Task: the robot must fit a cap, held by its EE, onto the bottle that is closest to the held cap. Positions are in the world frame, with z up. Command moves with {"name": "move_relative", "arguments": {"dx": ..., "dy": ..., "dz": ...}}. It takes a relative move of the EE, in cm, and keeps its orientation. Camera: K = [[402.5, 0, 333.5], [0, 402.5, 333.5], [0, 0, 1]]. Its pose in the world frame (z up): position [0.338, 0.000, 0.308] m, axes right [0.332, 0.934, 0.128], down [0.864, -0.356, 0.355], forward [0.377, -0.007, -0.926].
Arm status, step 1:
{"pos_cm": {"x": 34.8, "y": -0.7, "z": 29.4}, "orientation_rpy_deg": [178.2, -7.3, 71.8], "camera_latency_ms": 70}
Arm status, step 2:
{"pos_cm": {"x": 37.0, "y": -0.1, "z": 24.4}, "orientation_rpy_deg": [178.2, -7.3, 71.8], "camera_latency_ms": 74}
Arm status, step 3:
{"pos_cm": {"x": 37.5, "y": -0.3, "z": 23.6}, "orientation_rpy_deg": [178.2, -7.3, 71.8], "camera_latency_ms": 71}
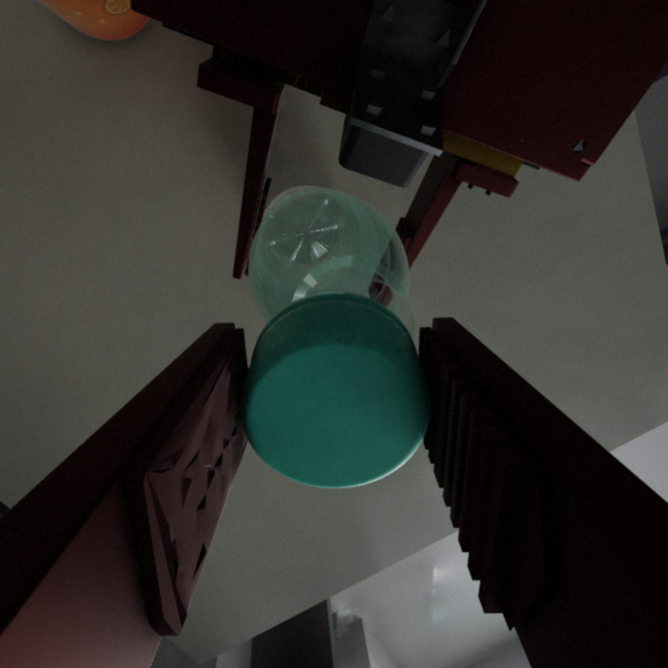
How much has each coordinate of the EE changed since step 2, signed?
{"x": 0.5, "y": -0.2, "z": -0.8}
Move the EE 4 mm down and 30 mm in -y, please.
{"name": "move_relative", "arguments": {"dx": 0.0, "dy": -3.0, "dz": -0.4}}
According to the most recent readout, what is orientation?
[178.2, -7.3, 71.8]
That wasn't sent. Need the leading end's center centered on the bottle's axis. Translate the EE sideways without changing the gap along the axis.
{"name": "move_relative", "arguments": {"dx": 0.3, "dy": 0.8, "dz": 0.0}}
